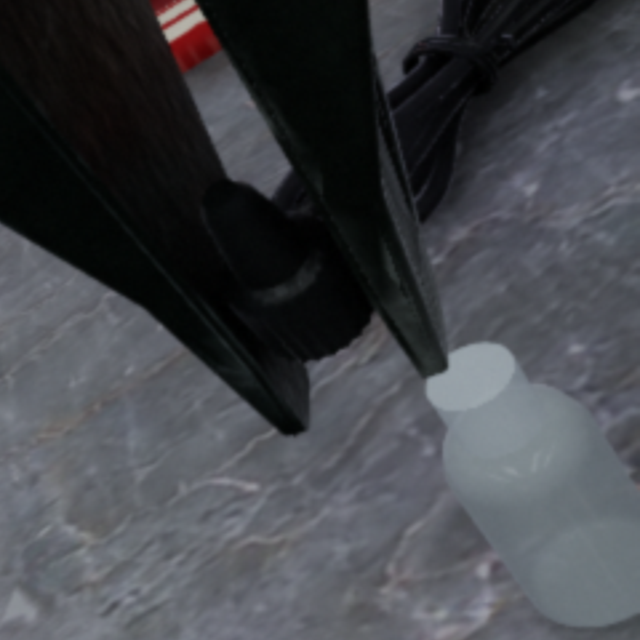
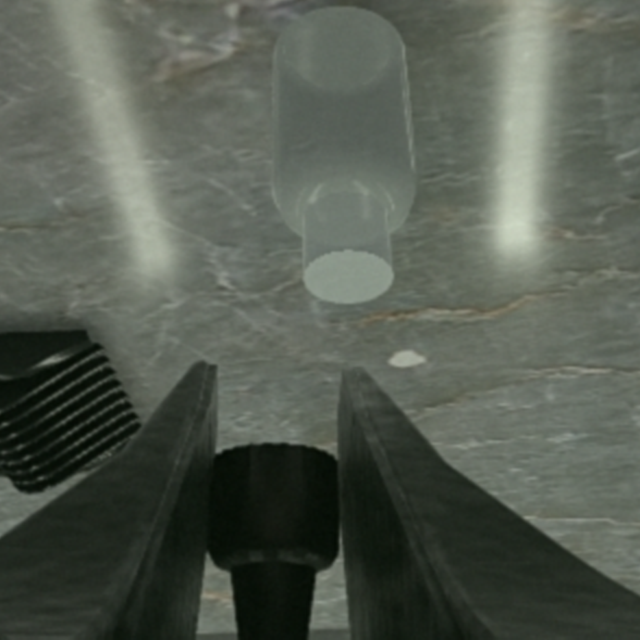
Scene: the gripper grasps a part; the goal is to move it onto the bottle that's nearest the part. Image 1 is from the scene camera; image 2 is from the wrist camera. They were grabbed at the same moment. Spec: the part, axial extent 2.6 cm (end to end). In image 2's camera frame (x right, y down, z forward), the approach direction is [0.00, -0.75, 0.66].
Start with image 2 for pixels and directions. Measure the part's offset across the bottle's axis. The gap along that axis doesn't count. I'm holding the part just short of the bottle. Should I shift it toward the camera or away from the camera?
I should shift it toward the camera.
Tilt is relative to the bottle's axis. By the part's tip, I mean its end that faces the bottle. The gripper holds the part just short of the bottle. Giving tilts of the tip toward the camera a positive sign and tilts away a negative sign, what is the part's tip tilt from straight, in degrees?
+11°
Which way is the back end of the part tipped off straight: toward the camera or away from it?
The back end is tipped away from the camera.
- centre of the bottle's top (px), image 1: (469, 376)
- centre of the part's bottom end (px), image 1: (318, 310)
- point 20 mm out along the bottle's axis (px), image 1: (399, 272)
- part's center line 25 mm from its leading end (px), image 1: (221, 197)
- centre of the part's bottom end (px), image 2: (274, 461)
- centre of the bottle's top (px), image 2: (348, 277)
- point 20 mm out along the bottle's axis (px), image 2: (353, 414)
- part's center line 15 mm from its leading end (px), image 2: (273, 591)
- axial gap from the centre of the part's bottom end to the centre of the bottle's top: 23.4 mm
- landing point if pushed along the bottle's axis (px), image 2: (275, 301)
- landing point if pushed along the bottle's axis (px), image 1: (403, 429)
